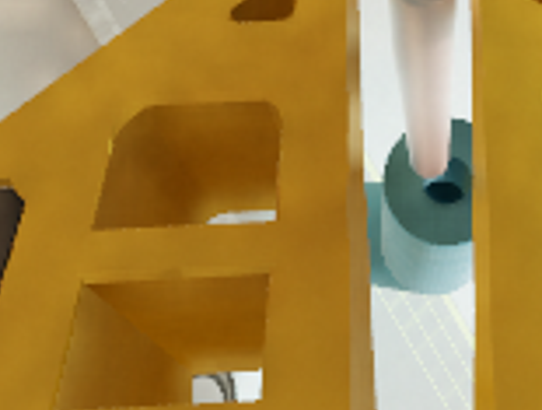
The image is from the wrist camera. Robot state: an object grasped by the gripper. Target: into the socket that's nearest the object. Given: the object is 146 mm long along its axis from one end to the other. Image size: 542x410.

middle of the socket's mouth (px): (447, 179)
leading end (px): (428, 163)
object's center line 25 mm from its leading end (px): (435, 107)

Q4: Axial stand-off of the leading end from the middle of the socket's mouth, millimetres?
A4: Unclear from nearly end-on: probably 0 to 12 mm. A look from the side would help.
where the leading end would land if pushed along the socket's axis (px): (428, 165)

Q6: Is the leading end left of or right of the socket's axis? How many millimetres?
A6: 2 mm left

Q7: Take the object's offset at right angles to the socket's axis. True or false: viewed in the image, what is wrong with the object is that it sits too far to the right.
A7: False

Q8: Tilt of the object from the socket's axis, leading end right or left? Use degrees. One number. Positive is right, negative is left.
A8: 0.6

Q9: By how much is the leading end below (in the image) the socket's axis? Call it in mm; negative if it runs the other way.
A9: -2
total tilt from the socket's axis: 0.7°
